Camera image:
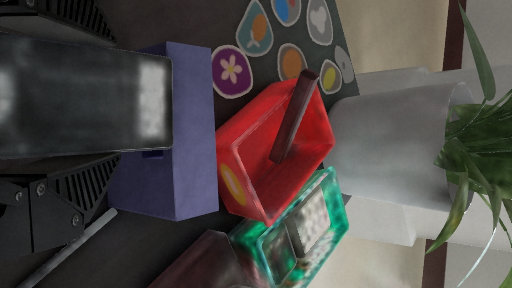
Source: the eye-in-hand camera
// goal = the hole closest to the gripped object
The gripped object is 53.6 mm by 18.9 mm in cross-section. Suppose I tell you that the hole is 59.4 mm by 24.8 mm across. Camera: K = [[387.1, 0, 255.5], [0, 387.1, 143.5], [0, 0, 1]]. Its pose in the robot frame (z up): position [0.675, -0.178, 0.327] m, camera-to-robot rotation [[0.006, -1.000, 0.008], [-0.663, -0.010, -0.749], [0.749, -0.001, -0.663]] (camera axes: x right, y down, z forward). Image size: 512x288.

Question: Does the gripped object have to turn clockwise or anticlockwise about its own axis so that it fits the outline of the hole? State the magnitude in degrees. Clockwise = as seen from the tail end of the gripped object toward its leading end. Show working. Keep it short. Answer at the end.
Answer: Across its leading end, its midline runs from [165, 146] to [166, 59]
Matched to the hole, that would run from [167, 146] to [164, 59]
So it's rolled about 5° clockwise
Answer: 5° anticlockwise
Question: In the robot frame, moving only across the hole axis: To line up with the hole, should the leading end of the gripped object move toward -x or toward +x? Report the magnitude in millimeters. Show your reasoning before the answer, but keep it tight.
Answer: Move toward the bottom of the picture ≈ 6.5 mm, along [-1.00, -0.07, -0.06]
Move away from the viewer ≈ 24.8 mm, along [0.06, 0.00, -1.00]
x: 6.5 × -1.0 + 24.8 × 0.06 = -5.0 mm
Answer: 5.0 mm -x
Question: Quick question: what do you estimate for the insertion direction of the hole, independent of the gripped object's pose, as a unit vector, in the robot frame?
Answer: [0.07, -1.00, 0.00]
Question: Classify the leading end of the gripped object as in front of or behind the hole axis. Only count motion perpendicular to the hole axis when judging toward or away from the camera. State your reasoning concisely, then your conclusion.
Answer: Leading end at [165, 103], hole at [149, 113]
Gap along the axis ≈ 5.2 mm
Pushed straight in, it lands at [172, 103]
Its miss has a component of 23.0 px toward the viewer
Scale that way ≈ 0.93 px/mm
Offset = 23.0 / 0.93 = 24.7 mm
Answer: in front
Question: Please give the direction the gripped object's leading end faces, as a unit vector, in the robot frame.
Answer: [0.05, -1.00, 0.00]
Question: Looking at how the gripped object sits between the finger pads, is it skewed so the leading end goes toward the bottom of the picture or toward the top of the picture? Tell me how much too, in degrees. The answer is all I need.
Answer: 2° down
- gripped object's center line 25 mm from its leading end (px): [128, 101]
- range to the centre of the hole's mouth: 26.4 cm
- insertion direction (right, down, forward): [0.66, -0.06, 0.75]
